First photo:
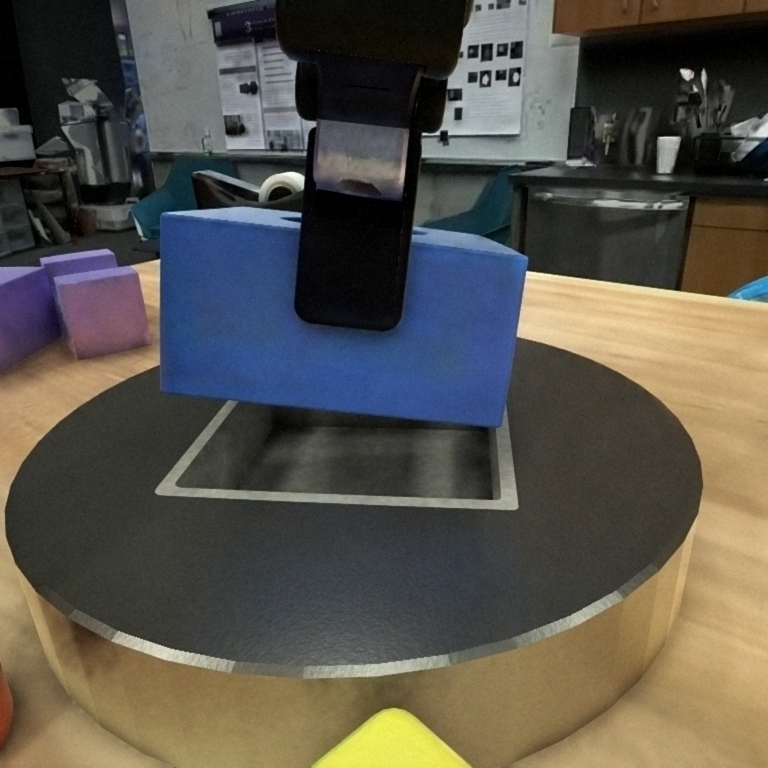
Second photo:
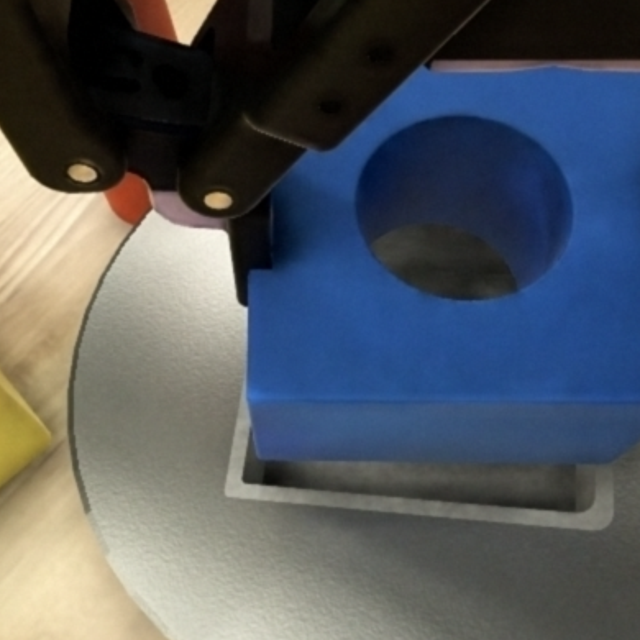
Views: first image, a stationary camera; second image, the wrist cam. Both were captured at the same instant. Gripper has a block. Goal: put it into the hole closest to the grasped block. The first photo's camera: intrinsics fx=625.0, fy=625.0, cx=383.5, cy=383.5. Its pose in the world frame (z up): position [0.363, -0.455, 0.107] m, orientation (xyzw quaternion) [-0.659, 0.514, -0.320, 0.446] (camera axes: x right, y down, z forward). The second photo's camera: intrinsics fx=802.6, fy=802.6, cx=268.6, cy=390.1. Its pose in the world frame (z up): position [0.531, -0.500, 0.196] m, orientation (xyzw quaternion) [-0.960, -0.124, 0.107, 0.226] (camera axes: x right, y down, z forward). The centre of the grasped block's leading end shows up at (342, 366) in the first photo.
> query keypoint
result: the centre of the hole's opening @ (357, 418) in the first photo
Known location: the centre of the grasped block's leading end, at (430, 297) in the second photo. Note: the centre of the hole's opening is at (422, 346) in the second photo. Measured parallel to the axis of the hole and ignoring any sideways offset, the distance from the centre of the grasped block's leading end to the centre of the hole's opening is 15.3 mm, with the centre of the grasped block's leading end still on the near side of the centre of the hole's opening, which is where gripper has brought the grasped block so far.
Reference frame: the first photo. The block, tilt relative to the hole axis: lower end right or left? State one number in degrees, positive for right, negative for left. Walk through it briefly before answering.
Lower end at (342, 366)
10 mm back along its center line: (345, 331)
If it were straight, that would be at (340, 332)
The difference has a component of 5.6 px right
At about 3.71 px/mm, that's 5.6 / 3.71 = 1.5 mm
Its back end leans asin(1.5 / 10) = 9° that way, so its lower end points left
=> -9
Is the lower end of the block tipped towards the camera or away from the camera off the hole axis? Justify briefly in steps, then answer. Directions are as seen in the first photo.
If it were straight, the block would be seen about 68° from end-on
It's seen about 75° from end-on
Its back end leans 75 - 68 = 7° away from the camera, so its lower end points towards the camera
=> towards
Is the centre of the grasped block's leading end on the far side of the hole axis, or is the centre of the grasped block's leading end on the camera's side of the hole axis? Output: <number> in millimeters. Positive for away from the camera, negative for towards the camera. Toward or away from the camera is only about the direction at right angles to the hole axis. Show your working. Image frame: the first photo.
The first photo: lower end at (342, 366), hole at (357, 418)
The second photo: lower end at (430, 297), hole at (422, 346)
Let g be the gap along the axis, d the offset away from the first photo's camera, and s the offset to the right in the first photo
s ≈ -3.3 mm
In the first photo it looks 14.5 mm out along the axis: 0.9 g + 0.44 d = 14.5
In the second photo it looks 1.3 mm across the axis (right is positive): 0.99 d + 0.17 s = 1.3
Solving: g = 15.2 mm, d = 1.9 mm
=> 1.9
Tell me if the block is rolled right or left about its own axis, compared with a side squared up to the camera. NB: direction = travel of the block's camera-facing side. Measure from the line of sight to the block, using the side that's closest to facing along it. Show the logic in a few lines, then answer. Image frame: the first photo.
Across its lower end, its midline runs from (204, 352) to (478, 380)
Square to the camera, that would run from (202, 353) to (477, 379)
So it's rolled about 3° left
=> left
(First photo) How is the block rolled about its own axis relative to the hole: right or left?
right
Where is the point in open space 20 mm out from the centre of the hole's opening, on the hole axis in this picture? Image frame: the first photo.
(353, 352)
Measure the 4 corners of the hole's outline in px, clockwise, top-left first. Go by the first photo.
(266, 366), (490, 369), (502, 500), (170, 487)
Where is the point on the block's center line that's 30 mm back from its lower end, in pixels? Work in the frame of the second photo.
(454, 227)
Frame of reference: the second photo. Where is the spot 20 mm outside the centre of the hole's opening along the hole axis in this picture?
(424, 299)
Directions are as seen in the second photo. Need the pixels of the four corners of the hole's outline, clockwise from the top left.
(286, 216), (588, 221), (598, 515), (240, 483)
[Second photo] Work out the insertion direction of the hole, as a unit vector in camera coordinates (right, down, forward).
[0.15, 0.46, 0.87]
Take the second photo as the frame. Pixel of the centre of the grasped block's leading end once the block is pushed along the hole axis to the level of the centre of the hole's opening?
(428, 333)
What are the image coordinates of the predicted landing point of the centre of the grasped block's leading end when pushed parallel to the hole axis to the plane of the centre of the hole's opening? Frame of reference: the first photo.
(345, 416)
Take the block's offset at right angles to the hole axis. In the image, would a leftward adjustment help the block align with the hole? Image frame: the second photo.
Yes
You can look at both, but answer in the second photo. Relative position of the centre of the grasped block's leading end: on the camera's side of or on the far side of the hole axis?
far side
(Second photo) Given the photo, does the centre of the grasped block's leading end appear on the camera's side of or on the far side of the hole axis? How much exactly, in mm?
far side, 3.6 mm
